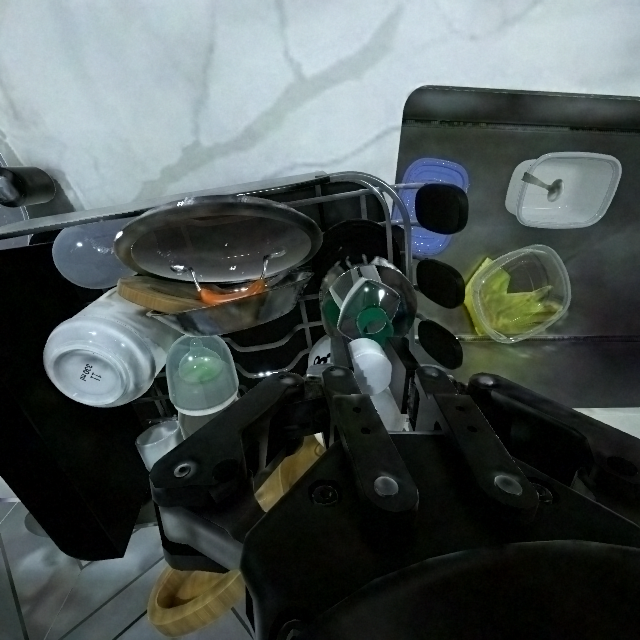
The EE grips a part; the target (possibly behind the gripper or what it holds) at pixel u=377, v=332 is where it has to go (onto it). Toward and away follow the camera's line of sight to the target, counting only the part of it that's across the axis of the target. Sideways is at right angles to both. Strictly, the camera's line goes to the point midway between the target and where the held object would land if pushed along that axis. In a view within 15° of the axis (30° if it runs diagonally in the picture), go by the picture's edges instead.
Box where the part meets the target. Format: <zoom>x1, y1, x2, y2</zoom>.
<zoom>300, 260, 440, 400</zoom>
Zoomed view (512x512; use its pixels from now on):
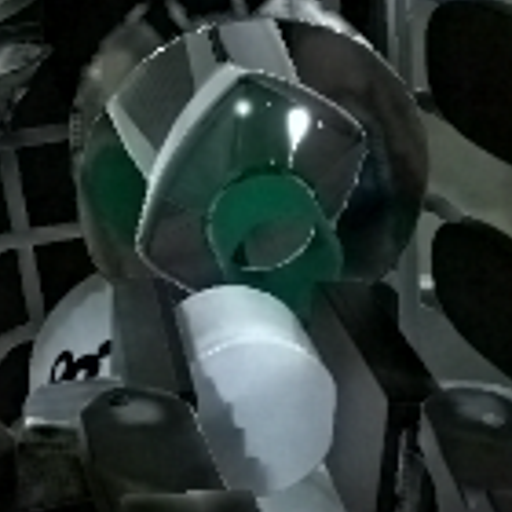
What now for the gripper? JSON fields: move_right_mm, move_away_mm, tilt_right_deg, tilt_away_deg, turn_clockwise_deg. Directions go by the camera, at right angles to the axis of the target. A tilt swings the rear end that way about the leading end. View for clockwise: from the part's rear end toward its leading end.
{"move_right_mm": 13.5, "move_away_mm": 9.4, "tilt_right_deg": -3, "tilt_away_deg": 7, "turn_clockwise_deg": 0}
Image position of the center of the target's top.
(283, 266)
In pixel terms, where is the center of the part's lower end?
(226, 362)
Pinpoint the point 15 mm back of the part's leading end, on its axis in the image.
(247, 410)
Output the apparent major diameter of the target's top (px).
120 px
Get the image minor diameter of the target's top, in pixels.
103 px
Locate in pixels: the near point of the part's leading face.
(197, 291)
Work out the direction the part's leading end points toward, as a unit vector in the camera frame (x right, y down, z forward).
[-0.06, -0.30, 0.95]
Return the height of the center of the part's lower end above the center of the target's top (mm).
35.5 mm
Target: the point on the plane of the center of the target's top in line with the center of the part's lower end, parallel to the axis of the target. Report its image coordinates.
(190, 249)
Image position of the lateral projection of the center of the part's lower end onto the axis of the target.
(336, 381)
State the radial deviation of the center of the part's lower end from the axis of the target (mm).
16.4 mm
